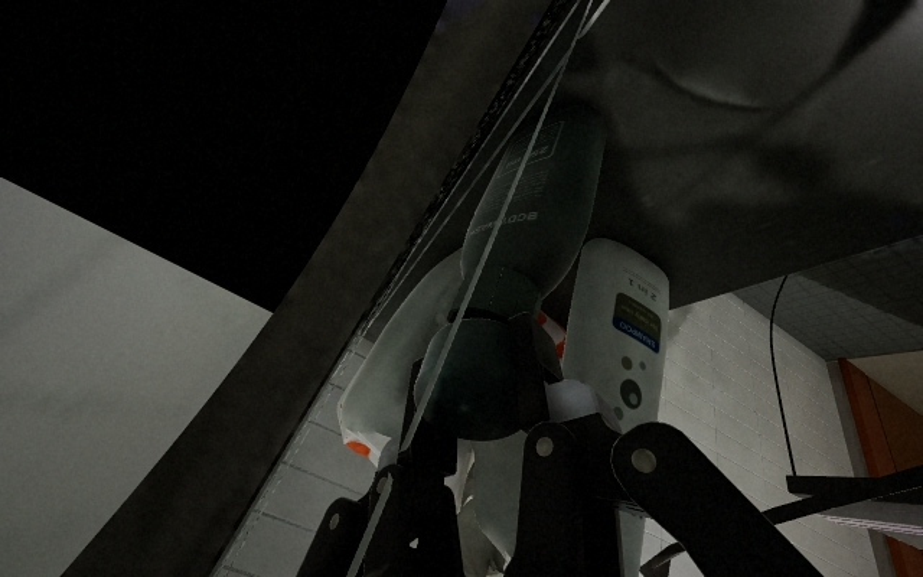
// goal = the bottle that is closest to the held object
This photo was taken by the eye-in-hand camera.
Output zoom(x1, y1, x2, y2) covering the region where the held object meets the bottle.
zoom(390, 280, 590, 480)
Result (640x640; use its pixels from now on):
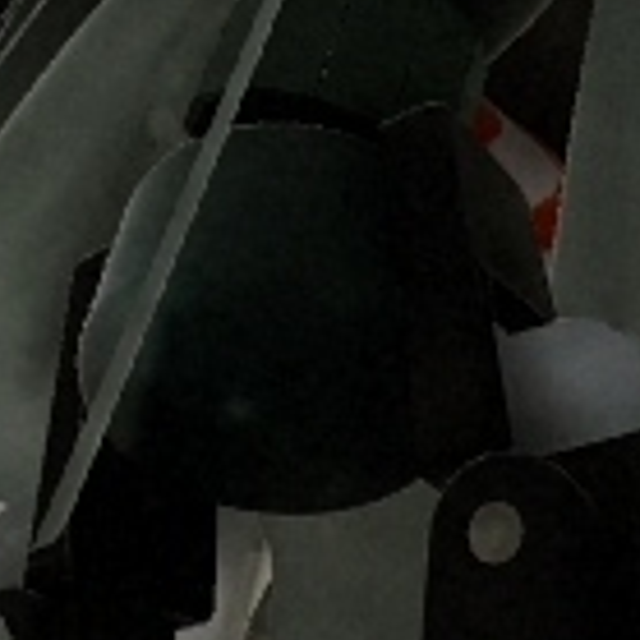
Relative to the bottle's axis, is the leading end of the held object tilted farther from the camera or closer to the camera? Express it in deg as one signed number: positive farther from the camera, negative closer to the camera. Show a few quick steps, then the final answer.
If it were straight, the held object would be seen about 70° from end-on
It's seen about 44° from end-on
Its back end leans 70 - 44 = 26° closer to the camera, so its leading end points farther from the camera
Answer: +26
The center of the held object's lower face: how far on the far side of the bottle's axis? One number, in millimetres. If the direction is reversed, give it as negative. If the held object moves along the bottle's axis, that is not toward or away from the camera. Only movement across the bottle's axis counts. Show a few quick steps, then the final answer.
Leading end at (284, 241), bottle at (312, 167)
Gap along the axis ≈ 9.7 mm
Pushed straight on, it lands at (311, 167)
Its miss has a component of 0.9 px farther from the camera
Scale that way ≈ 3.49 px/mm
Offset = 0.9 / 3.49 = 0.3 mm
Answer: +0.3
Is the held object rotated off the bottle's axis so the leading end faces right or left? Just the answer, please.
left
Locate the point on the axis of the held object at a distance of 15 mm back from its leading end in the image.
(266, 343)
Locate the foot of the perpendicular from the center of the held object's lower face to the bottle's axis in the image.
(286, 240)
